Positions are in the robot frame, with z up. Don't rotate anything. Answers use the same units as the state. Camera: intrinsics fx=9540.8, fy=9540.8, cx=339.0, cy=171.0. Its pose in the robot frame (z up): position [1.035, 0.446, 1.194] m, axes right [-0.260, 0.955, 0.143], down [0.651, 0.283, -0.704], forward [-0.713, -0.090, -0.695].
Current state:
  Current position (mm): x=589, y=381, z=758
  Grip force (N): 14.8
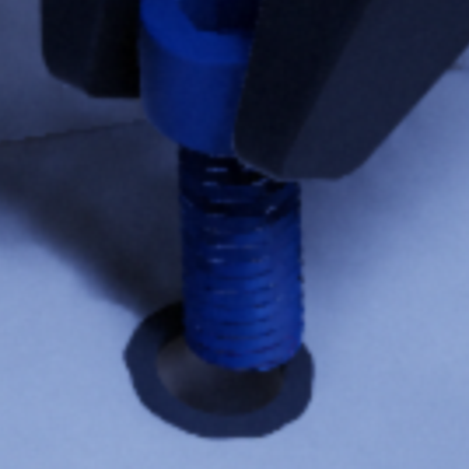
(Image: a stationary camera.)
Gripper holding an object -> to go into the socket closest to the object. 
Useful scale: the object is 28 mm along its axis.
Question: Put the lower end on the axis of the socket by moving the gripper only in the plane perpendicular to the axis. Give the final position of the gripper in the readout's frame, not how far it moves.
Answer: x=591, y=380, z=758
